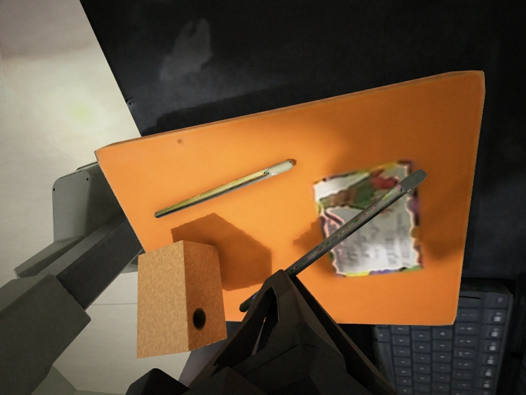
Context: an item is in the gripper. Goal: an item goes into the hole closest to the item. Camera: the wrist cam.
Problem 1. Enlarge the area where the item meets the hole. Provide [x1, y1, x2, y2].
[170, 270, 280, 380]
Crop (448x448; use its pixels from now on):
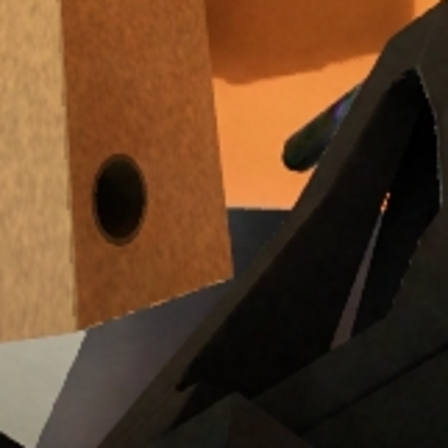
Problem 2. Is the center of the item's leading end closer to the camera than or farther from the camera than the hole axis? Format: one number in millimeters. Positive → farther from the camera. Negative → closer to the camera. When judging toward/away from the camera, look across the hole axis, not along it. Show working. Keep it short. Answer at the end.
Leading end at (288, 161), hole at (120, 198)
Gap along the axis ≈ 30.5 mm
Pushed straight in, it lands at (139, 190)
Its miss has a component of 19.9 px farther from the camera
Scale that way ≈ 3.98 px/mm
Offset = 19.9 / 3.98 = 5.0 mm
So: +5.0
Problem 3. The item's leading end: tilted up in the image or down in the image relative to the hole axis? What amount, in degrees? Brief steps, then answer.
Leading end at (288, 161)
10 mm back along its center line: (332, 128)
If it were straight, that would be at (342, 151)
The difference has a component of 24.1 px up in the image
At about 6.9 px/mm, that's 24.1 / 6.9 = 3.5 mm
Its rear end leans asin(3.5 / 10) = 20° that way, so its leading end points down in the image
So: Down, 20°
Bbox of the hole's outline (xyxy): [95, 159, 144, 239]
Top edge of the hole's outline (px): (117, 159)
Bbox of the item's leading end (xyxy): [276, 145, 300, 177]
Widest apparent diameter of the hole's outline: 80 px
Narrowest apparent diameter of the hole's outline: 48 px
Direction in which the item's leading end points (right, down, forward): [-0.72, 0.64, 0.27]
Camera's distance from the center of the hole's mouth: 19.5 cm
